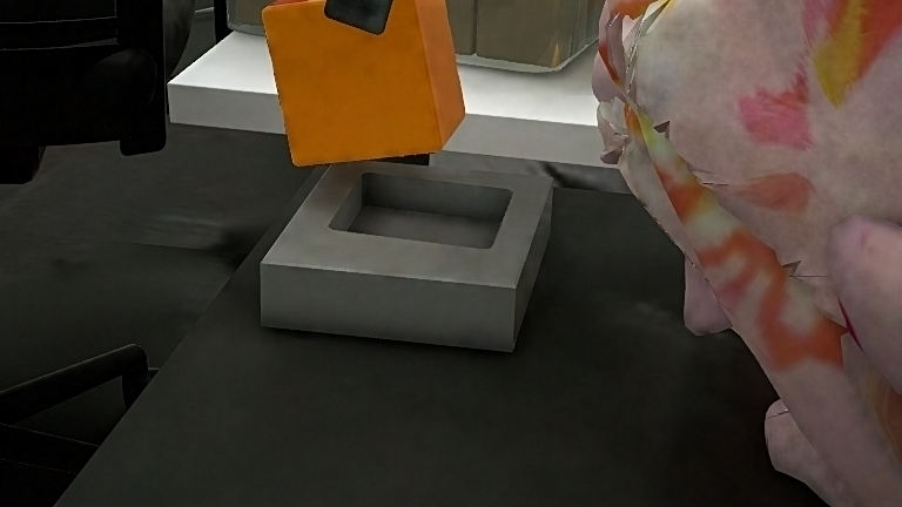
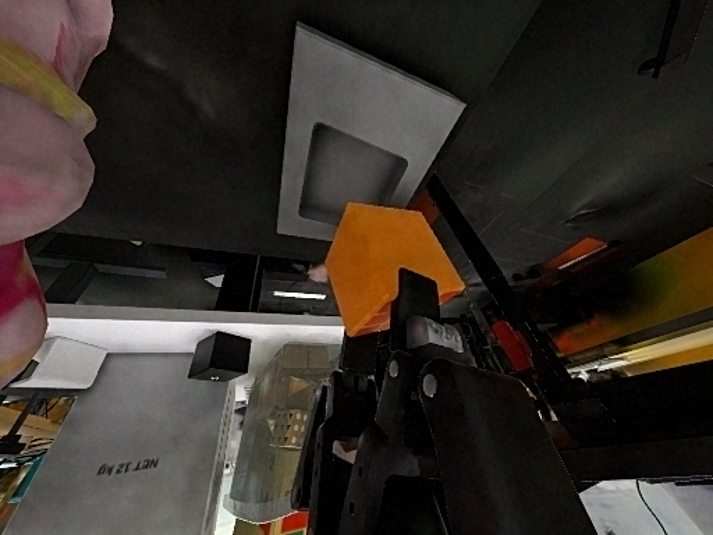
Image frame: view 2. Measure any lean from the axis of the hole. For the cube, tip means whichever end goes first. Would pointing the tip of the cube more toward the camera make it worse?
Yes
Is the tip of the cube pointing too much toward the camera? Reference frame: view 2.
Yes
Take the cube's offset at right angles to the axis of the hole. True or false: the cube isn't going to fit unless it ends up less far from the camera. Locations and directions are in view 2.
True
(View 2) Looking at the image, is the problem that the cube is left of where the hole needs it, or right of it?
It's right of it.
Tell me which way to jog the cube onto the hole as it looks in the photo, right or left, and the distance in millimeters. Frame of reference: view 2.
Left, 5.3 millimeters
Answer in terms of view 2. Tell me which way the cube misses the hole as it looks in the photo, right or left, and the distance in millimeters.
Right, 5.3 millimeters
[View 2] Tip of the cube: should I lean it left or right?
Right.
